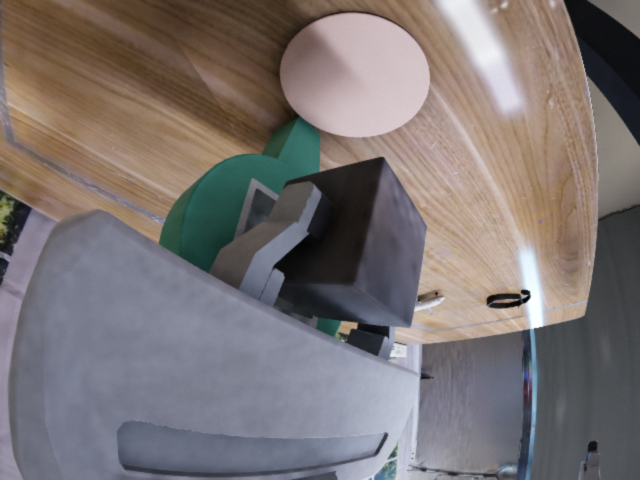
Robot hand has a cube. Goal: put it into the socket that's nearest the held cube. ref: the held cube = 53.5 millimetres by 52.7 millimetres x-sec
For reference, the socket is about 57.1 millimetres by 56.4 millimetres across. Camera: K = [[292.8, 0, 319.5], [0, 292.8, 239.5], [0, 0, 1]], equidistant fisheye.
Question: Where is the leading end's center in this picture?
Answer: [301, 252]
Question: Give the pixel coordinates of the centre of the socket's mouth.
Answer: [284, 255]
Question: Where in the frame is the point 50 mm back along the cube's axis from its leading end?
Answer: [390, 248]
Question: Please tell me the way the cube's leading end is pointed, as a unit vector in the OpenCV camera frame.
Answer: [-0.77, 0.06, 0.64]
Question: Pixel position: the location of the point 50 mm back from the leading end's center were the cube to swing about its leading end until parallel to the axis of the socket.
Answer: [387, 227]
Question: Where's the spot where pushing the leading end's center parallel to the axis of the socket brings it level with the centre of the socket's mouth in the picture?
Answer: [284, 257]
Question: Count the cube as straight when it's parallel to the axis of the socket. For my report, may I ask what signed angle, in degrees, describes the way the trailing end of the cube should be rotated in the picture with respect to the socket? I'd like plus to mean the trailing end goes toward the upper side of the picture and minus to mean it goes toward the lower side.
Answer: +10°
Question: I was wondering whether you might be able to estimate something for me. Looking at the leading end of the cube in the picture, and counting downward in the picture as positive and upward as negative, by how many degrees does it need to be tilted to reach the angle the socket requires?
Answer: +10°
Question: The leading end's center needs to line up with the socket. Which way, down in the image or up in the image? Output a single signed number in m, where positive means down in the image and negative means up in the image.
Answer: -0.0008
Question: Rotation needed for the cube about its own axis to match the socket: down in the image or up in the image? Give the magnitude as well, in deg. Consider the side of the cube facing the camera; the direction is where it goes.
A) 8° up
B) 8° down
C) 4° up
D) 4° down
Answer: D
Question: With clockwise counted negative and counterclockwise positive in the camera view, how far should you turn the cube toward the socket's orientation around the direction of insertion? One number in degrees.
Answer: +4°
